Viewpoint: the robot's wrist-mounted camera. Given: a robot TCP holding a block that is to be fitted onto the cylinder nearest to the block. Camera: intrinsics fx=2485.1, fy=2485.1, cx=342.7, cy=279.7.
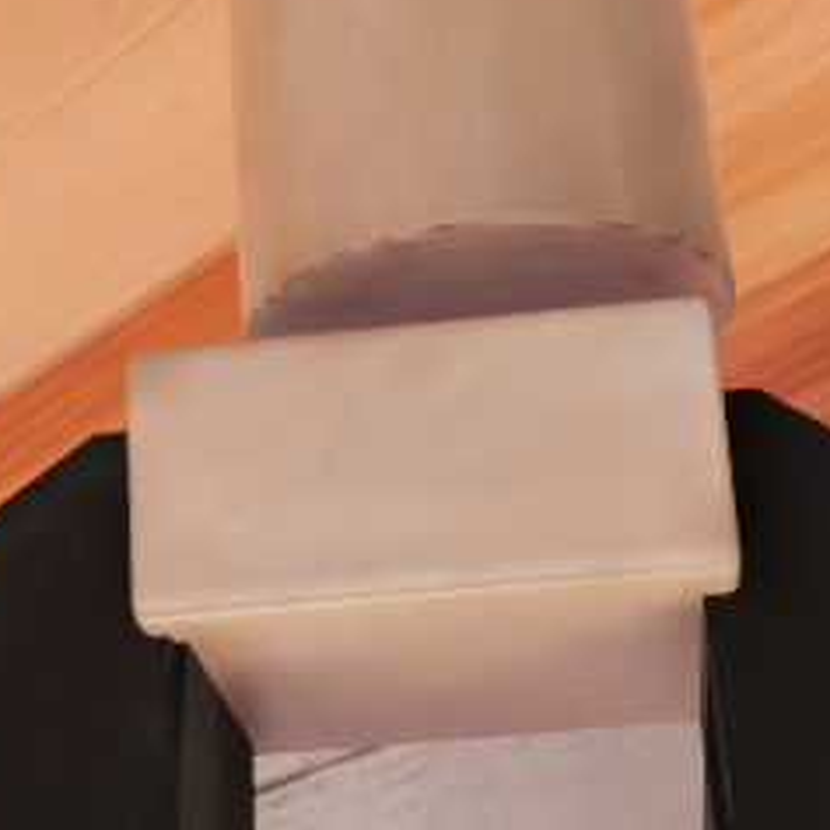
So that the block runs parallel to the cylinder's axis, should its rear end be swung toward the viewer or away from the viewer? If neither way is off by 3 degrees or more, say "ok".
ok
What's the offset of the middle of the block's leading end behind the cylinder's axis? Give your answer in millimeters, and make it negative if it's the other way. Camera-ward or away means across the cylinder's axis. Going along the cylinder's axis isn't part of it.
-5
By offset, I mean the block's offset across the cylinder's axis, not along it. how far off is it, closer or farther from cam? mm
closer, 5 mm
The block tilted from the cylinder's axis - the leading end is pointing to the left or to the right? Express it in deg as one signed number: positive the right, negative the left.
1
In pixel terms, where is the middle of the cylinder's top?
(489, 334)
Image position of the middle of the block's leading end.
(440, 419)
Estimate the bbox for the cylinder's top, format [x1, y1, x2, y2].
[246, 221, 738, 427]
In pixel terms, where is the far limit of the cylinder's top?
(496, 425)
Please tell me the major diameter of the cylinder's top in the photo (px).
494 px
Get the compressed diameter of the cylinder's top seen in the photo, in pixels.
200 px
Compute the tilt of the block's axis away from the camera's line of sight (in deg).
68 degrees
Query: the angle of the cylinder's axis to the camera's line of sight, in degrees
66 degrees
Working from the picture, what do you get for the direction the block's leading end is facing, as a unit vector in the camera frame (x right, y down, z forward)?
[-0.05, -0.91, 0.42]
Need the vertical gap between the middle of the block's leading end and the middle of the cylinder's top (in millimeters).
7 mm
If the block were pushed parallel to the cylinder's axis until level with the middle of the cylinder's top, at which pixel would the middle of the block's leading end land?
(429, 301)
